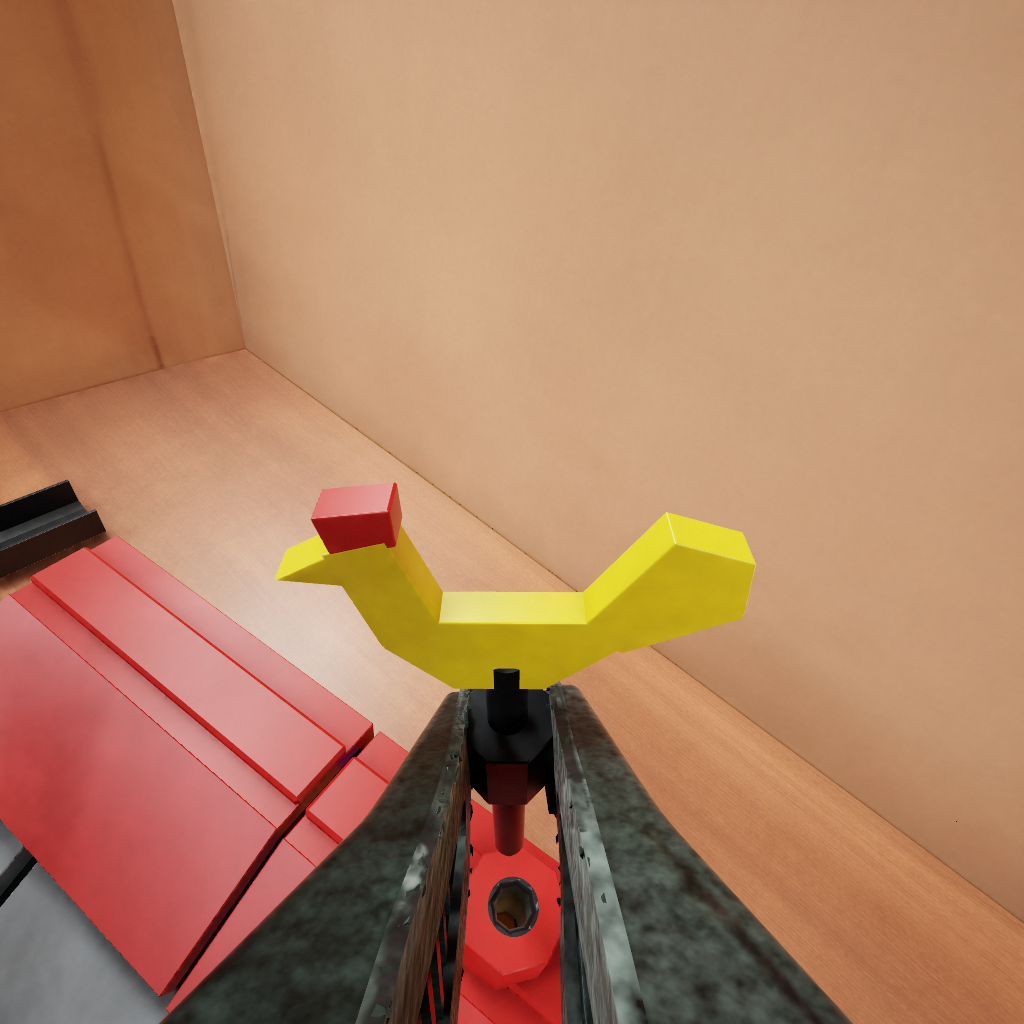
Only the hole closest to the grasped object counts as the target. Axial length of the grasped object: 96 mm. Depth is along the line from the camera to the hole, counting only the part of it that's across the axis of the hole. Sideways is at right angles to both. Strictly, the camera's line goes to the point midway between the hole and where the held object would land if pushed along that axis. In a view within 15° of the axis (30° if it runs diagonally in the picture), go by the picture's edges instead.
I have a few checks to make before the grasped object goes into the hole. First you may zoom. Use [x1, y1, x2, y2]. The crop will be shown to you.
[440, 770, 670, 1000]
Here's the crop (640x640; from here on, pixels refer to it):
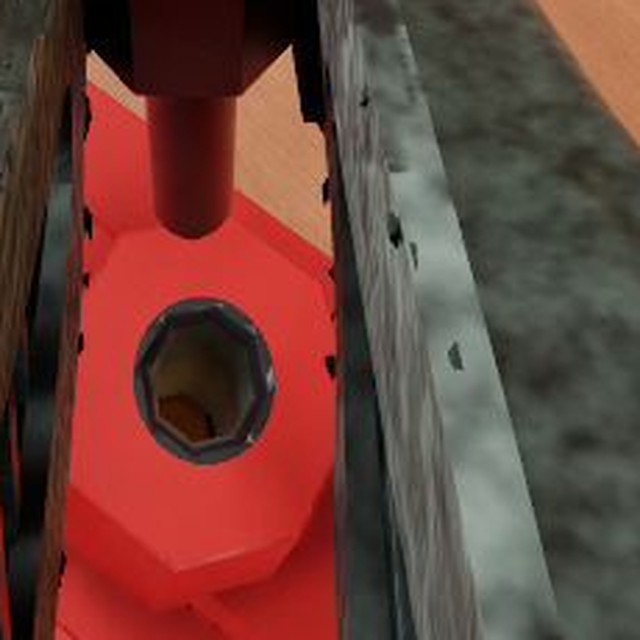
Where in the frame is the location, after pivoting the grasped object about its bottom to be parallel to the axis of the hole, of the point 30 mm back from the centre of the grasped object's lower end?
(250, 56)
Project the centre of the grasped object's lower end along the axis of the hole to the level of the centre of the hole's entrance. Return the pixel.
(174, 274)
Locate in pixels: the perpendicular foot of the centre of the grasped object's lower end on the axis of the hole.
(224, 332)
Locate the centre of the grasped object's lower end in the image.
(192, 223)
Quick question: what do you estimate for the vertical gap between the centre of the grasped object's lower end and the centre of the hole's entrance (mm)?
12 mm
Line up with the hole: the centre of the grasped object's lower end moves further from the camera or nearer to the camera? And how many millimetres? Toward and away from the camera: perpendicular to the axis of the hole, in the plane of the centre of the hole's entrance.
Nearer, 5 mm
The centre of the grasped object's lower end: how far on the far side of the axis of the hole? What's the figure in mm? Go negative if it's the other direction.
5
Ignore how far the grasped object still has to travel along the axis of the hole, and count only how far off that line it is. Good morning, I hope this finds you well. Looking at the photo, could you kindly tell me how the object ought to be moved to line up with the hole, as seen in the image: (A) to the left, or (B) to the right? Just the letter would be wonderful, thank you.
B
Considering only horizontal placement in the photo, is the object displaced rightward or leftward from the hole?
It's displaced leftward.
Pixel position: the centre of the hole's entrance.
(203, 378)
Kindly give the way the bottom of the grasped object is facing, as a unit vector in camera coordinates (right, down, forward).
[0.00, 0.75, 0.66]
